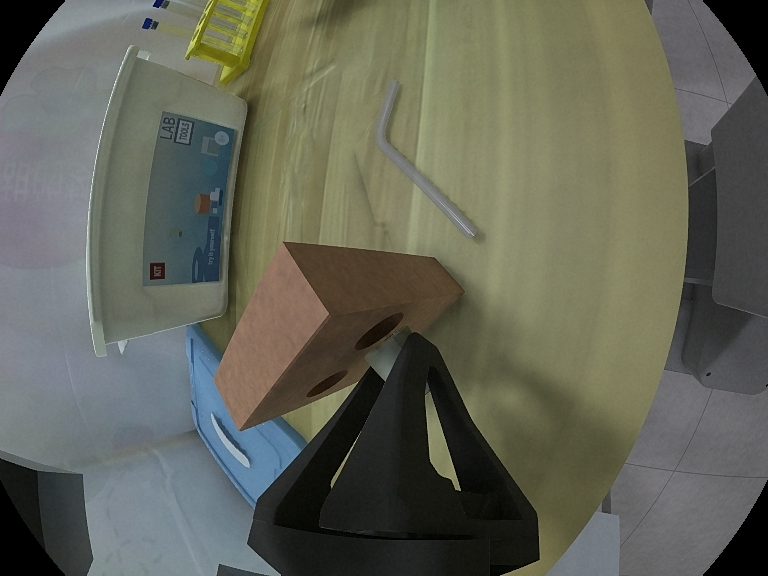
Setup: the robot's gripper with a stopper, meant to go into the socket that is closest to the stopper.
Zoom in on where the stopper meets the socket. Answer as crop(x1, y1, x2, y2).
crop(330, 260, 440, 370)
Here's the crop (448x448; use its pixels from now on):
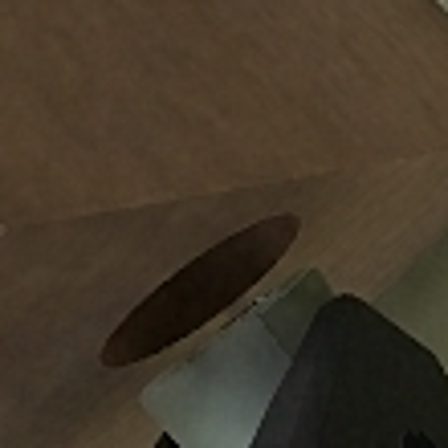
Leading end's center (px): (223, 328)
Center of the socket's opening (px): (202, 293)
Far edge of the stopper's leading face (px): (221, 325)
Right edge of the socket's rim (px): (300, 219)
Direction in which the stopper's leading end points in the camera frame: [-0.61, -0.78, 0.10]
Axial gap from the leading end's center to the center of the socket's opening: 3.5 mm
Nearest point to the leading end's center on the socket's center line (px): (223, 322)
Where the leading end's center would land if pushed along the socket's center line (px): (202, 299)
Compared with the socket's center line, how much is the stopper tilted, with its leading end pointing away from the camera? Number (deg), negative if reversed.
-14
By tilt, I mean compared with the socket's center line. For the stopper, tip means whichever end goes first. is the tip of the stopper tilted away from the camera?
no
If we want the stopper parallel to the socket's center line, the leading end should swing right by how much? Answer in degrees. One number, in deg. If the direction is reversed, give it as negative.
1
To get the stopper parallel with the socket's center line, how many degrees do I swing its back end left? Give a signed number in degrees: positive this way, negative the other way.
1
